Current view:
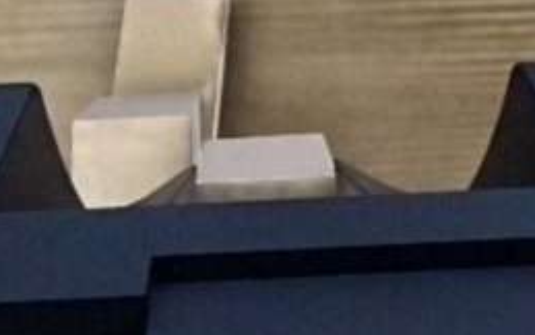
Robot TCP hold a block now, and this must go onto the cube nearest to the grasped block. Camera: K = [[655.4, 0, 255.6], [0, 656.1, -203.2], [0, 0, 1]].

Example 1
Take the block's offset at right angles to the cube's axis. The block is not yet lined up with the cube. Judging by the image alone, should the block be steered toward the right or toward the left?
Toward the left

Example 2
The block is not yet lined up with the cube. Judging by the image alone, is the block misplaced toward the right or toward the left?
Toward the right
